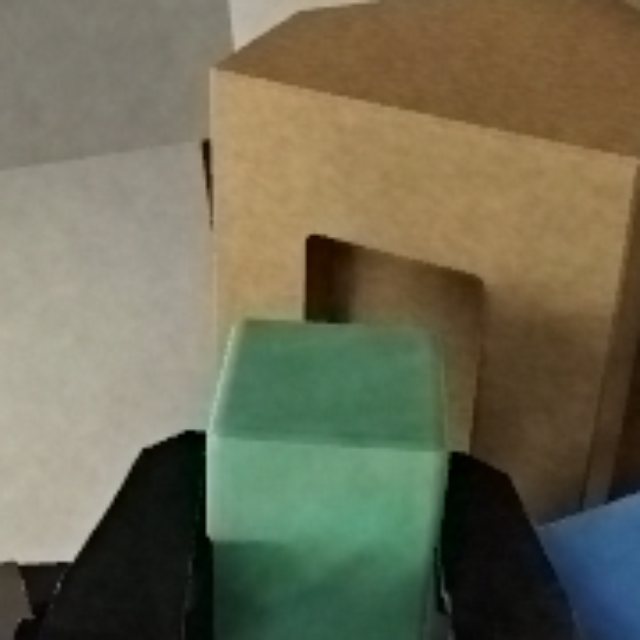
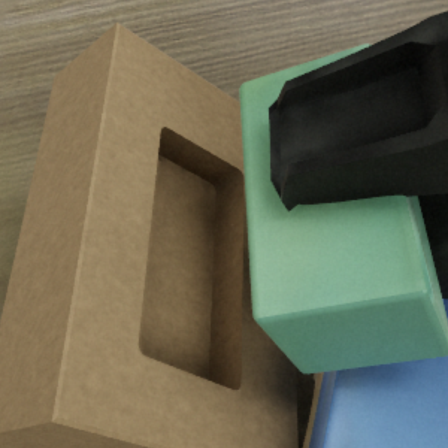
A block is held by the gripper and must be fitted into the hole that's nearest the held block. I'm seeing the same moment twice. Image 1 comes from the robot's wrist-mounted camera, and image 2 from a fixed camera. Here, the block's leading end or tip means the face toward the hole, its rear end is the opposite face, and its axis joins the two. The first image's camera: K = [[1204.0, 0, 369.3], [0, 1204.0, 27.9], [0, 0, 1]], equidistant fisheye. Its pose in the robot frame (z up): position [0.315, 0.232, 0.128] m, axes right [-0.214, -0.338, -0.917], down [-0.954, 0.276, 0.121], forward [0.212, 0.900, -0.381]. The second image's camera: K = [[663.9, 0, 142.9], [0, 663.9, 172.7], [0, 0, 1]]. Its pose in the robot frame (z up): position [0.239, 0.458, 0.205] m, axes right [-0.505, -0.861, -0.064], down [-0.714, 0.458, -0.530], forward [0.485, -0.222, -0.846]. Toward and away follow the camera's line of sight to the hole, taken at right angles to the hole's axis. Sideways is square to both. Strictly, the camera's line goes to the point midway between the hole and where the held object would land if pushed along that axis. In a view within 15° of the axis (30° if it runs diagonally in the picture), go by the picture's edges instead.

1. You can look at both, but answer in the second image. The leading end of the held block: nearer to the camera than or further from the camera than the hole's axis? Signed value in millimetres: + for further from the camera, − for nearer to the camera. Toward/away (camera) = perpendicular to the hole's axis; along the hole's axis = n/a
0.1
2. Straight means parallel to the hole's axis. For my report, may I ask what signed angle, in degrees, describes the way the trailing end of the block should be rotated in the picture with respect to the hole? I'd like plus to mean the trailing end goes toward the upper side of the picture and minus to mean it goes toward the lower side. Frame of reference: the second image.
+10°
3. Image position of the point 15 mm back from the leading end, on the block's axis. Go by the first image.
(324, 547)
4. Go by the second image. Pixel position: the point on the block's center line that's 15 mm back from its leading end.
(336, 206)
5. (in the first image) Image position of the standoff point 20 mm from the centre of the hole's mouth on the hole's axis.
(333, 478)
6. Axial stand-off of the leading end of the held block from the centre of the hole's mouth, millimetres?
21.6 mm
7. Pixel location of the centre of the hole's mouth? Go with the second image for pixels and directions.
(198, 251)
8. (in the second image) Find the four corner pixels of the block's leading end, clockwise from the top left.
(236, 80), (278, 152), (301, 377), (250, 324)
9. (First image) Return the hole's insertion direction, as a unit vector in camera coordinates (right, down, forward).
[0.40, -0.30, 0.86]
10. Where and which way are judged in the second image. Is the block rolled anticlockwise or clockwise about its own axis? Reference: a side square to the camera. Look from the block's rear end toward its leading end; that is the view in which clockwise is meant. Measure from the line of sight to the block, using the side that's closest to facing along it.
Clockwise
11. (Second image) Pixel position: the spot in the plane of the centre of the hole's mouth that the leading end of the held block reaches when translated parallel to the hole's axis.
(198, 250)
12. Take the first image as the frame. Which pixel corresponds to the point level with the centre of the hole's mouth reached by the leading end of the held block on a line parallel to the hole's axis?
(385, 406)
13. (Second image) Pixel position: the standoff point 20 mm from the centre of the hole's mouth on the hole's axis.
(261, 224)
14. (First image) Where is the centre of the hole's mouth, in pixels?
(384, 406)
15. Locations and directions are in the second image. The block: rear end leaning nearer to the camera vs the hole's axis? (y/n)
No
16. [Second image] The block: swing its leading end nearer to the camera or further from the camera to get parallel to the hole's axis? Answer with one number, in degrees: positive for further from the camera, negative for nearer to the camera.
21
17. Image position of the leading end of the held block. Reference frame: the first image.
(328, 484)
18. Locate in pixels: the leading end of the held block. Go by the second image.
(267, 222)
